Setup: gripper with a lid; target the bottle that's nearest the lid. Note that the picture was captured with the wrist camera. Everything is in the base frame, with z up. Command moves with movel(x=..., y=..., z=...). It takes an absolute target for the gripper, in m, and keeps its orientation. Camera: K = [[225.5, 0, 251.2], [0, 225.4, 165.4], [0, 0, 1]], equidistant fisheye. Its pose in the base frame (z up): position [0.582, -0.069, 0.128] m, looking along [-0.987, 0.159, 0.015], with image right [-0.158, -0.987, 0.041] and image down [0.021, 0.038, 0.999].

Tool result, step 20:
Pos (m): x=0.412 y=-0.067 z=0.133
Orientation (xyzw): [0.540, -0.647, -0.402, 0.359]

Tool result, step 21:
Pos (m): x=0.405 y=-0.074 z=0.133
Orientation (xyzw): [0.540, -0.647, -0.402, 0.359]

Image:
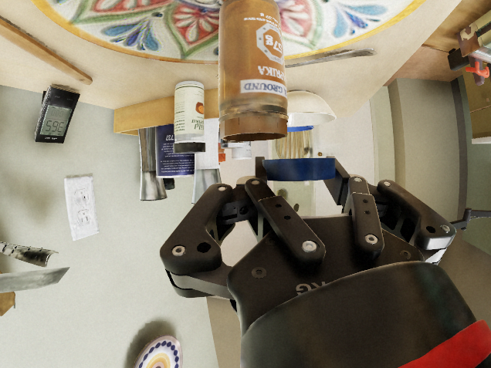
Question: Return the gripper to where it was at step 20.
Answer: movel(x=0.412, y=-0.067, z=0.133)
